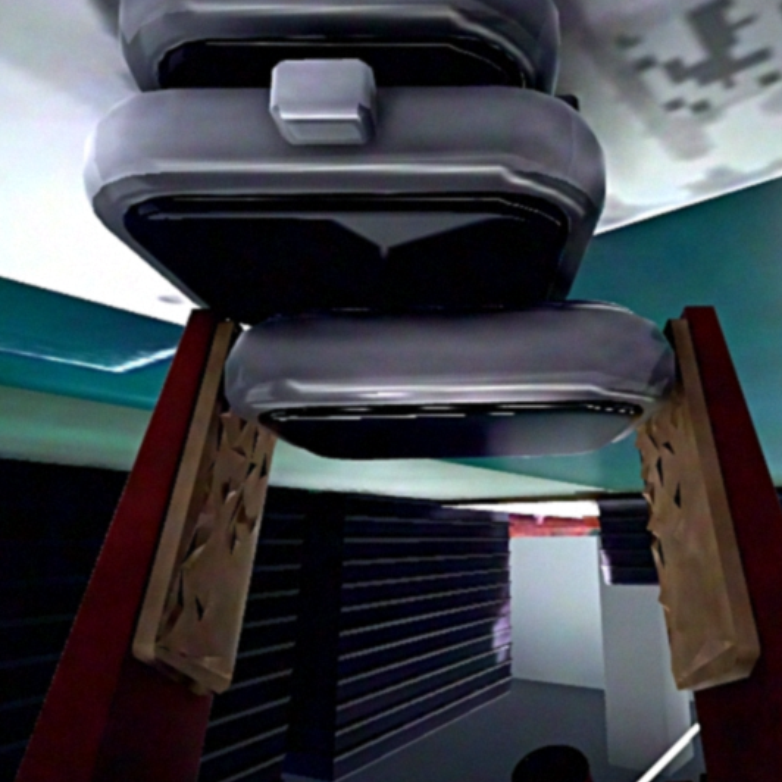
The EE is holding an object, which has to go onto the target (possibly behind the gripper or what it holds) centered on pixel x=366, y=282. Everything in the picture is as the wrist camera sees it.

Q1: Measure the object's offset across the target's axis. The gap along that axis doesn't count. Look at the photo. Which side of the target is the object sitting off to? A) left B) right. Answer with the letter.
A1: B
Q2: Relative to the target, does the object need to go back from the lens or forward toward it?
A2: Forward toward the lens, 13.2 mm.
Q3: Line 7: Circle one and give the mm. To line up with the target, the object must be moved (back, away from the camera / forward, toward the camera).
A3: Forward, toward the camera, 13.2 mm
